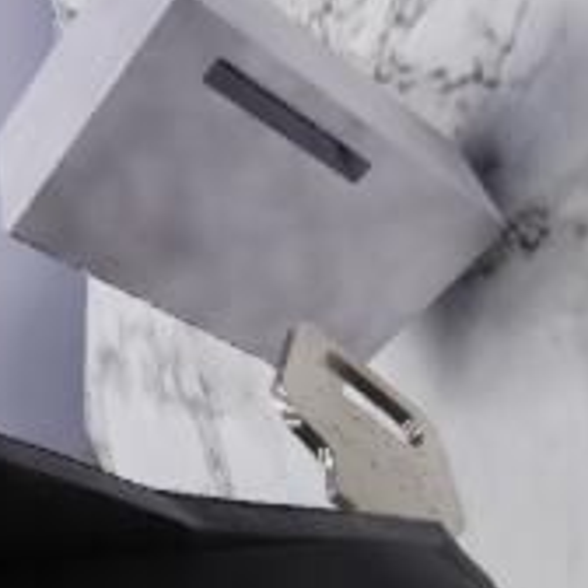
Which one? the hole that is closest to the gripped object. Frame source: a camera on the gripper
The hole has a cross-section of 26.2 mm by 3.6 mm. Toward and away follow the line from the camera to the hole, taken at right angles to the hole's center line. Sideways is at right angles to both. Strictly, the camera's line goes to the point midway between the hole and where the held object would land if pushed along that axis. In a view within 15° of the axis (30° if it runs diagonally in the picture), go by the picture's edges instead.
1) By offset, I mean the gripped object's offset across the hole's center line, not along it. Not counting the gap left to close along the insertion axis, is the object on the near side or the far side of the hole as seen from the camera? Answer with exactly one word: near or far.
far

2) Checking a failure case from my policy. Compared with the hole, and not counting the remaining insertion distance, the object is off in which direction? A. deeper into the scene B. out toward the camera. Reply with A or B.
A

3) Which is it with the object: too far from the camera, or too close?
Too far from the camera, 11.3 mm.

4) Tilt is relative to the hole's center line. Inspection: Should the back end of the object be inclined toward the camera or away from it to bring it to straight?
The back end should be inclined 16° away from the camera.

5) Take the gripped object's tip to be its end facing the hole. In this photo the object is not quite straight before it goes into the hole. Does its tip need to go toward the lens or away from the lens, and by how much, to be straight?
Toward the lens, 16°

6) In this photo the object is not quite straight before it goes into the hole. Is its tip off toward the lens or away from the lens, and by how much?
Away from the lens, 16°

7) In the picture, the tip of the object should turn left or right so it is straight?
left

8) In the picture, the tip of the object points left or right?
right

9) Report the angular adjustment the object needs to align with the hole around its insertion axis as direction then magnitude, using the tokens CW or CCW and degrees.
CCW 2

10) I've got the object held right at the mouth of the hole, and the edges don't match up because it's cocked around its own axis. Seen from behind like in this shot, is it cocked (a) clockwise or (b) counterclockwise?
a

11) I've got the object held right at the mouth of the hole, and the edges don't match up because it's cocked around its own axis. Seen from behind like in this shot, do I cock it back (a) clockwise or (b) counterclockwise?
b
